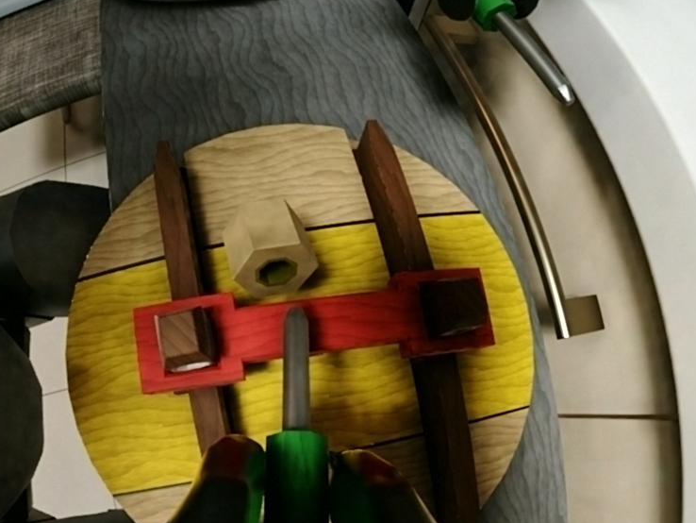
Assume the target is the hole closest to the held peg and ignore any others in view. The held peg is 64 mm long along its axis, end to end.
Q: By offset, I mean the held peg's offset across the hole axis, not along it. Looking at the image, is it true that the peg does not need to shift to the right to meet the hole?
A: Yes
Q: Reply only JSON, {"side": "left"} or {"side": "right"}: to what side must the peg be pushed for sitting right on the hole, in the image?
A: {"side": "left"}
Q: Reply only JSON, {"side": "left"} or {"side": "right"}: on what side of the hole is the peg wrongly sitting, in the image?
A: {"side": "right"}
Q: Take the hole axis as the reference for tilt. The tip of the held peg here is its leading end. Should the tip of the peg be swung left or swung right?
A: It should be swung left.
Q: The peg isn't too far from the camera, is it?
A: No, it isn't.
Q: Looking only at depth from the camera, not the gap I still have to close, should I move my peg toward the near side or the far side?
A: Toward the far side.
